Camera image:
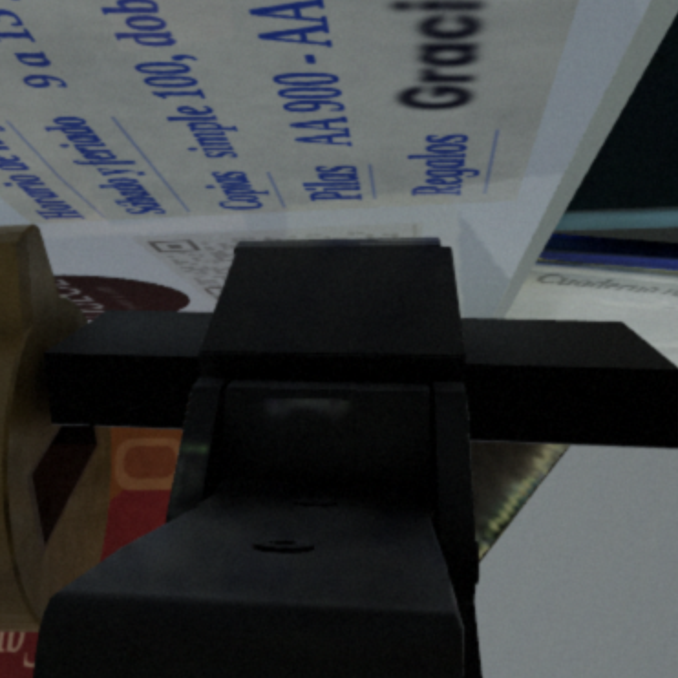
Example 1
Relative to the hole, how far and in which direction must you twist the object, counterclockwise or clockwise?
Twist it 8.8° counterclockwise.
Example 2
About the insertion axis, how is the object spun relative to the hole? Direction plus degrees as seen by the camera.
CW 8.8°
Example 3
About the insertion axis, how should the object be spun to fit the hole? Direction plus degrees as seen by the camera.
CCW 8.8°
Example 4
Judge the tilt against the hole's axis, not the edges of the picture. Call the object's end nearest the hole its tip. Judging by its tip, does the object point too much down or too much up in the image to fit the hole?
up
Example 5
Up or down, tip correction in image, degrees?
Down 3.5°
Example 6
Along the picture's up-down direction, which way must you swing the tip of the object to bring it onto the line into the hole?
Downward
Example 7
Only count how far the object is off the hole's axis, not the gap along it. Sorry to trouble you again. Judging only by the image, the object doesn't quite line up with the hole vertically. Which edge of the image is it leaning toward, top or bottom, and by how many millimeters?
Top, 17 mm
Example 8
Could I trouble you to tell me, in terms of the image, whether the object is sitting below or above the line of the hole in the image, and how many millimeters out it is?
Above, 17 mm
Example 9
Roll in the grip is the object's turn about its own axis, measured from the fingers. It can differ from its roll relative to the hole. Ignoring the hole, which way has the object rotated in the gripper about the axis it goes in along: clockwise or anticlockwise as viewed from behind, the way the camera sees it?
clockwise
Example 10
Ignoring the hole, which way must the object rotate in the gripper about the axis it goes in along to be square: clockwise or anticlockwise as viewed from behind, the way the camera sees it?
anticlockwise
